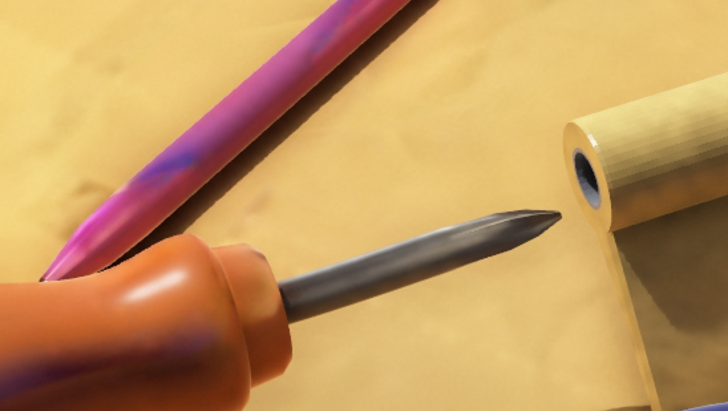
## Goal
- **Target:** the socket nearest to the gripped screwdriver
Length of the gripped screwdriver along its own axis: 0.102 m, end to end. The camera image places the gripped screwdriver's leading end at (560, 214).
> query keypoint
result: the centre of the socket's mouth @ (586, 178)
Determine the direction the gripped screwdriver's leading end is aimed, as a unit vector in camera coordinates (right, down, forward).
[0.94, -0.26, 0.23]
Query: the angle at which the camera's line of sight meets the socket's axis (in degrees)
73°
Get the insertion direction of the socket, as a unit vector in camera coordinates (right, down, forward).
[0.93, -0.27, 0.23]
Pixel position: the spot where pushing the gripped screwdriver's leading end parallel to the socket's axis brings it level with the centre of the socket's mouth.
(601, 201)
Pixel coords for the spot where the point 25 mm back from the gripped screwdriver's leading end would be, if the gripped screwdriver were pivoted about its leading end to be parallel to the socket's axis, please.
(381, 271)
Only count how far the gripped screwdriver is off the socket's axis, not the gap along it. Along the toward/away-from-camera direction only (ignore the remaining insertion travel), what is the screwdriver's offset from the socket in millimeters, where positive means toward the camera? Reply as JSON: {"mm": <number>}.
{"mm": 3.2}
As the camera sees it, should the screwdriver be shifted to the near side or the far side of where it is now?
the far side
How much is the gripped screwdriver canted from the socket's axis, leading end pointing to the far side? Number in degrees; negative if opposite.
0
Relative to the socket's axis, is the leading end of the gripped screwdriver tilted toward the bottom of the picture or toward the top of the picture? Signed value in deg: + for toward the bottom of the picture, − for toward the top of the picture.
1
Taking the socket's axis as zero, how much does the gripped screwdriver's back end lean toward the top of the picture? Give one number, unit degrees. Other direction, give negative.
1
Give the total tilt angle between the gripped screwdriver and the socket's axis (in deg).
1°
